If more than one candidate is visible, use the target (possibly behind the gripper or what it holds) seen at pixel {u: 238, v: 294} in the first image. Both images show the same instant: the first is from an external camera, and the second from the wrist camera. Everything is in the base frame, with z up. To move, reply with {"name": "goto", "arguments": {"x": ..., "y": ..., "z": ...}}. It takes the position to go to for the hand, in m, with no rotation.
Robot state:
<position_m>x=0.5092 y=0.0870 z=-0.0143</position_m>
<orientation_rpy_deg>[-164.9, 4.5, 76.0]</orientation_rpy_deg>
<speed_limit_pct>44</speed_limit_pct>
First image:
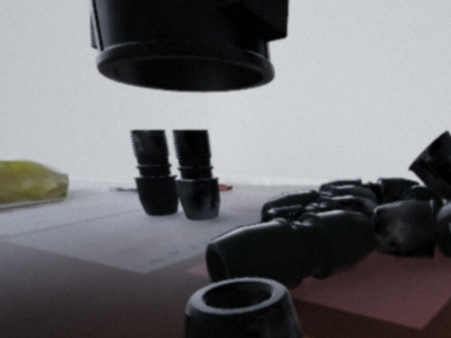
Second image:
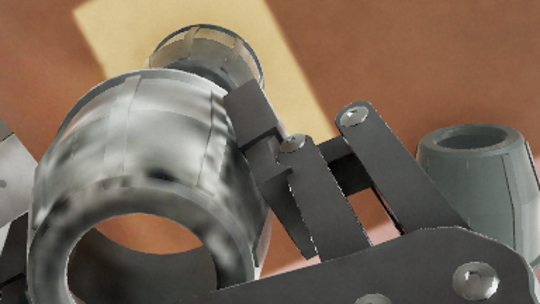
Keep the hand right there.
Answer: {"name": "goto", "arguments": {"x": 0.5092, "y": 0.0870, "z": -0.0143}}
